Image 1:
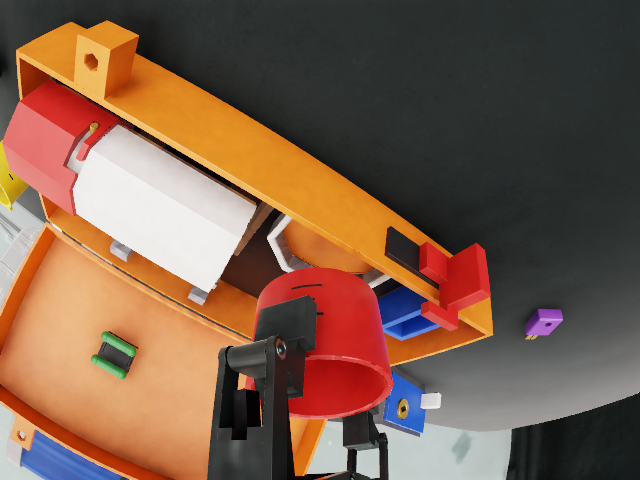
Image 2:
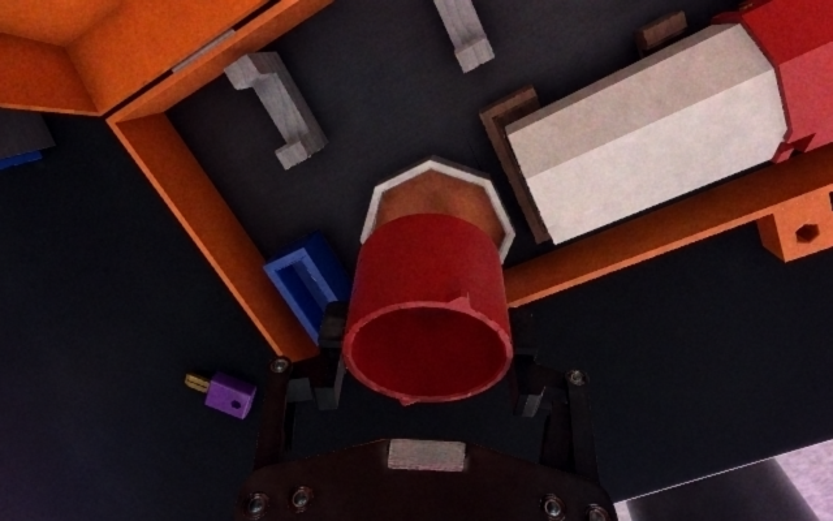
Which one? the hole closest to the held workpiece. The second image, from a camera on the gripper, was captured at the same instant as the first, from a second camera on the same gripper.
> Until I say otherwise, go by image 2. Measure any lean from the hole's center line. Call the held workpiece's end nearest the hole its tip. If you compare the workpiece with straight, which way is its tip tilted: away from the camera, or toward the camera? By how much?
Toward the camera, 17 degrees
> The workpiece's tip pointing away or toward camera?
toward
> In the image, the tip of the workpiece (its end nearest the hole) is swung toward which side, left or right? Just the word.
left
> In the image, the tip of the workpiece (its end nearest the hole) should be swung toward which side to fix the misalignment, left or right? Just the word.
right
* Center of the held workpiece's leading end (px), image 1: (317, 311)
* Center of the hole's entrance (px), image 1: (332, 257)
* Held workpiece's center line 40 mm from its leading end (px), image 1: (319, 389)
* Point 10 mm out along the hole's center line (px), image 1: (328, 272)
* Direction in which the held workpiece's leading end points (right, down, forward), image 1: [-0.02, -0.59, 0.80]
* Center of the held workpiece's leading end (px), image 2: (428, 268)
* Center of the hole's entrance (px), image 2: (435, 238)
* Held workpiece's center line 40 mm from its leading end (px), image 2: (427, 353)
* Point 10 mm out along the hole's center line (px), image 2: (433, 247)
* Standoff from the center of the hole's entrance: 33 mm
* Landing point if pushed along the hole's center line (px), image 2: (435, 237)
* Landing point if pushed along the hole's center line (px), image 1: (331, 257)
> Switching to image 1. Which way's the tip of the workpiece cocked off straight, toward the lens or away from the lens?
Away
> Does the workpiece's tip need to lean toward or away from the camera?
It needs to lean toward the camera.
